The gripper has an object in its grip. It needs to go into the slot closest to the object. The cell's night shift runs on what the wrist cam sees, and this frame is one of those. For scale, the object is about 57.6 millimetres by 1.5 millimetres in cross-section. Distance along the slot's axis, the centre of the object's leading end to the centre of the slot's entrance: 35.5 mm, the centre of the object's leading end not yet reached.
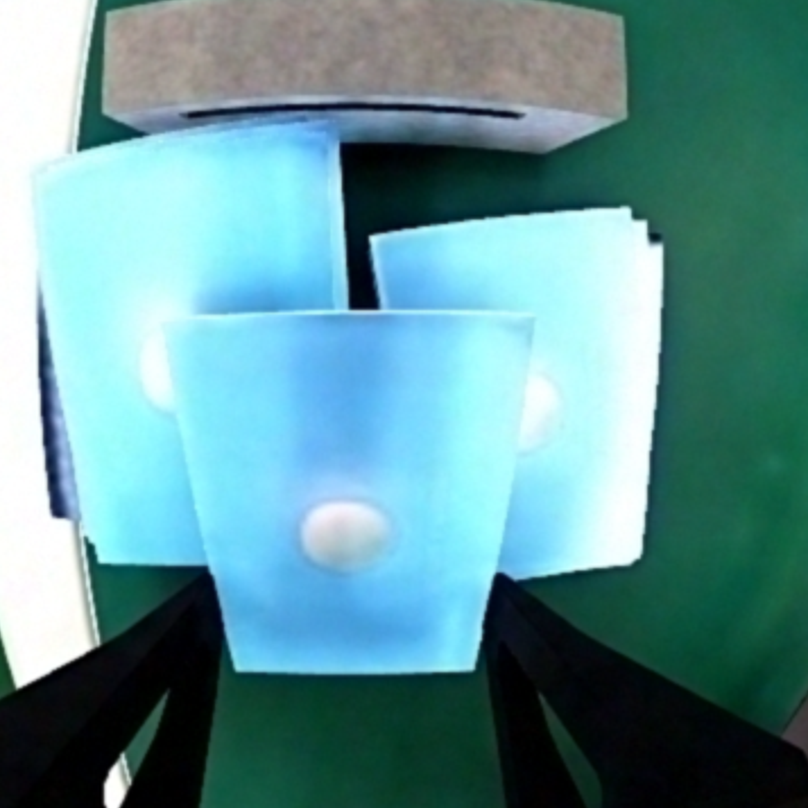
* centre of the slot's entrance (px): (351, 106)
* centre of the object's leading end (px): (347, 311)
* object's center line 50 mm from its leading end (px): (352, 562)
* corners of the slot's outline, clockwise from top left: (176, 113), (528, 113), (519, 119), (185, 119)
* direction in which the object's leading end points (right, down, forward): [-0.02, -0.84, -0.55]
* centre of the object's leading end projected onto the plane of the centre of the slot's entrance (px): (347, 78)
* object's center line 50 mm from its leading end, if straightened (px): (346, 593)

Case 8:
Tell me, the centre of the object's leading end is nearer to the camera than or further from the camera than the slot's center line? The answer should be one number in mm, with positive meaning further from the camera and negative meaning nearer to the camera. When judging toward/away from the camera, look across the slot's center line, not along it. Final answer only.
-18.1

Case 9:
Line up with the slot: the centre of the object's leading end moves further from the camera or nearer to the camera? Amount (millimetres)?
further, 18.1 mm

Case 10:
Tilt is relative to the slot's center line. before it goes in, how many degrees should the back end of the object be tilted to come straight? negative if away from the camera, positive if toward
+11°

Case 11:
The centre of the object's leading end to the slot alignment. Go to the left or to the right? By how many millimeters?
right, 0.7 mm

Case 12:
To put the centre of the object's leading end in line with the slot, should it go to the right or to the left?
right

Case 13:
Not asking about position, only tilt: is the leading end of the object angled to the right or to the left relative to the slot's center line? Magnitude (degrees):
left, 1 deg

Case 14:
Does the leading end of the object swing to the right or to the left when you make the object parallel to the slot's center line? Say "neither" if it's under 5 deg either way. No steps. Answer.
neither
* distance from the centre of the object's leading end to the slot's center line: 18.1 mm
